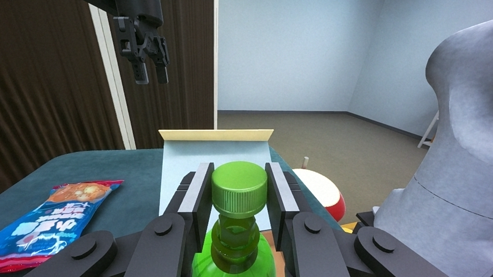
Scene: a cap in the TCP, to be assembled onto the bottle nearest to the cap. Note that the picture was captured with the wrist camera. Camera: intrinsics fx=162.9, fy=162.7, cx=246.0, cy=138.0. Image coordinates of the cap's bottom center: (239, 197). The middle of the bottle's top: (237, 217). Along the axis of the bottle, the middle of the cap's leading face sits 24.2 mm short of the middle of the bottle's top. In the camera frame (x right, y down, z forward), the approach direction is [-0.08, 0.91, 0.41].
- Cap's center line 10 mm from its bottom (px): (239, 182)
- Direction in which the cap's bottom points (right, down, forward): [-0.01, 0.94, 0.34]
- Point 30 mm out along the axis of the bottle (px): (240, 181)
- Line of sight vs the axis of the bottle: 40 degrees
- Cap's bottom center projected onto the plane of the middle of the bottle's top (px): (237, 226)
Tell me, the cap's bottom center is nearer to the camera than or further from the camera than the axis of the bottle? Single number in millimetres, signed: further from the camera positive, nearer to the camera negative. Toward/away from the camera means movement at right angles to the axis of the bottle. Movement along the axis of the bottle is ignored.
-6.8
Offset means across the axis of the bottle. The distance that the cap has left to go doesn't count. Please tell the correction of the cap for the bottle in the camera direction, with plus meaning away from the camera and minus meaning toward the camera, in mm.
+6.8 mm
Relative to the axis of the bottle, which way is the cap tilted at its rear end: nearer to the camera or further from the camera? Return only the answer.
Further
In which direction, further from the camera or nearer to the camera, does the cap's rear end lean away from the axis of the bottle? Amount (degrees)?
5 degrees further
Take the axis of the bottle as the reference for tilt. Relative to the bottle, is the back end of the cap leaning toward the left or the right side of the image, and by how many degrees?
Toward the left side, 4 degrees
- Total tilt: 6 degrees
